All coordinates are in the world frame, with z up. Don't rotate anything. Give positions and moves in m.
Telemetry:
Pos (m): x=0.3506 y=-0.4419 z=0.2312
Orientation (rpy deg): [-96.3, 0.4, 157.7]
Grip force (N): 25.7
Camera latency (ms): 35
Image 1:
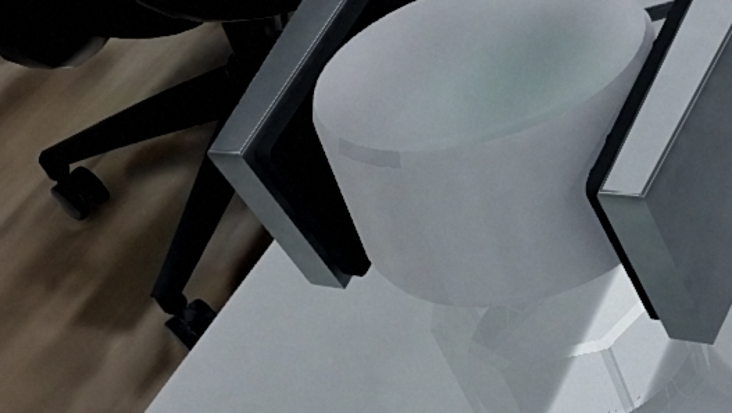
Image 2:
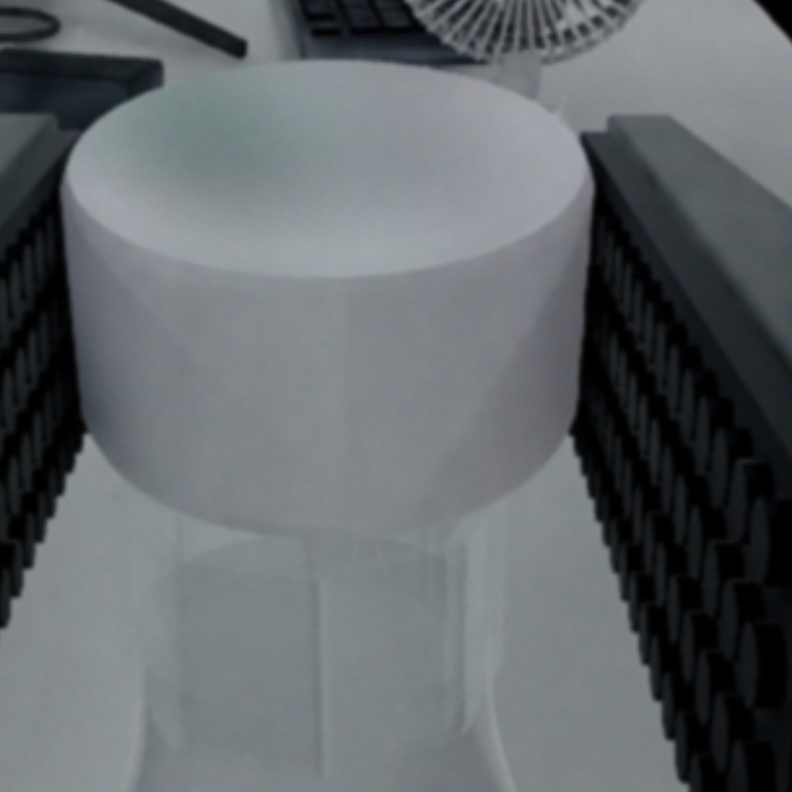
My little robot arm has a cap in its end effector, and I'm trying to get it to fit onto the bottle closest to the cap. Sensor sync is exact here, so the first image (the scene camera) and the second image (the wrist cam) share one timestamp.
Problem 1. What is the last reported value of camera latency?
35 ms
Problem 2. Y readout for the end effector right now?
-0.4419 m
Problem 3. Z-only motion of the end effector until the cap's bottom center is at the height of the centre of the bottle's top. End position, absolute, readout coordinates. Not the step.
x=0.3506 y=-0.4419 z=0.2248
